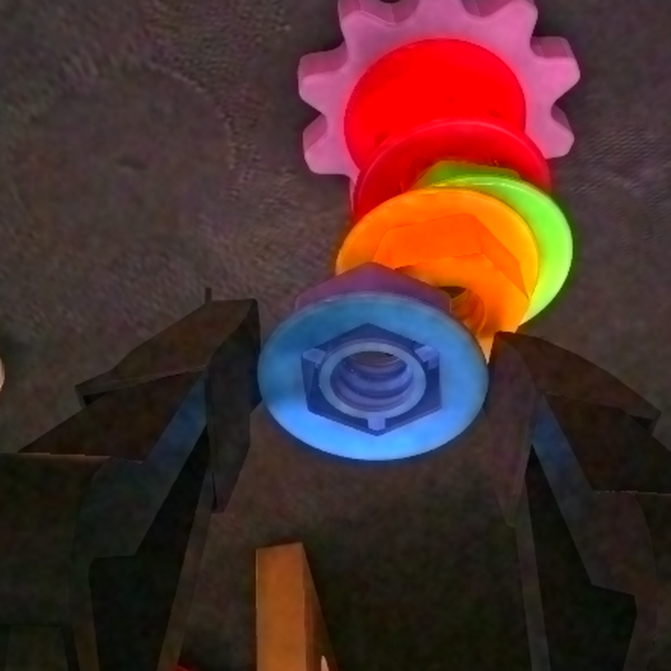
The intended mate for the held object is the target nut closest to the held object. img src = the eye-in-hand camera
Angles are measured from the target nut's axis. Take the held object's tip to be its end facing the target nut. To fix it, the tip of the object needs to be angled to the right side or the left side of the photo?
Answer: It needs to be angled to the left side.
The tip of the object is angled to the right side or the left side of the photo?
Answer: It is angled to the right side.
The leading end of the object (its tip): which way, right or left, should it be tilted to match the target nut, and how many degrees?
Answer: Left, 7°
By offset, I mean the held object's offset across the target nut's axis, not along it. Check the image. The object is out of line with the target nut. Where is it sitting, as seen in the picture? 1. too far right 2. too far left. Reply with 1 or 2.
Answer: 2
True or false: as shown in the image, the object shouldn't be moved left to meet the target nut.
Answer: True
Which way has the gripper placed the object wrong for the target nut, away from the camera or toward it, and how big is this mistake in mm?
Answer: Toward the camera, 2 mm.
